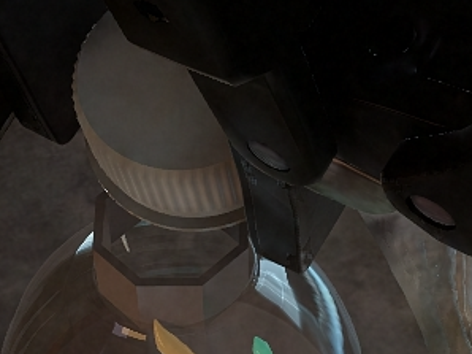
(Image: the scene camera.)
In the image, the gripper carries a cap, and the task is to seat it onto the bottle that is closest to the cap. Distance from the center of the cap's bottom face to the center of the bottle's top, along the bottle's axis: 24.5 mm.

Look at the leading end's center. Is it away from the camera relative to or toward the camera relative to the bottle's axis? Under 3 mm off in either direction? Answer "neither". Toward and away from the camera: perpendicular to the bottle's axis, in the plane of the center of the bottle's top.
neither

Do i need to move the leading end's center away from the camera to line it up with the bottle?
yes

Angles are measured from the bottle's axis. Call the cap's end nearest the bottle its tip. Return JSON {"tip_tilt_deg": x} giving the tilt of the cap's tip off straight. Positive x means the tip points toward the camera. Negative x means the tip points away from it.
{"tip_tilt_deg": -14}

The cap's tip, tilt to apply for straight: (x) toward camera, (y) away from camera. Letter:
x

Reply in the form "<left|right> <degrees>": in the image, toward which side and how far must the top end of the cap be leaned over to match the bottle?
right 7

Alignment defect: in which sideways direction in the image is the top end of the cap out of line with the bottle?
Left

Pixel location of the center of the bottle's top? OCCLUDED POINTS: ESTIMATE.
(171, 221)

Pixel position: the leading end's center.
(200, 126)

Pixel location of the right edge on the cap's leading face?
(313, 115)

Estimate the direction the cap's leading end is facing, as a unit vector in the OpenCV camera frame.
[0.00, 0.38, 0.93]

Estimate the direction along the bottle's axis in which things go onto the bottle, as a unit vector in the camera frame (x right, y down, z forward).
[-0.08, 0.59, 0.80]

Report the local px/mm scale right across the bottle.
6.8

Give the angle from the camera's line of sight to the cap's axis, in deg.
27 degrees

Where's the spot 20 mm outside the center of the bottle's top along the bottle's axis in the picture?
(165, 137)

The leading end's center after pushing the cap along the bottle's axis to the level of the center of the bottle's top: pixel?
(204, 231)

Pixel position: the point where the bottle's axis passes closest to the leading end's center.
(164, 116)

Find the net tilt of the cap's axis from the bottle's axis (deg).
15 degrees
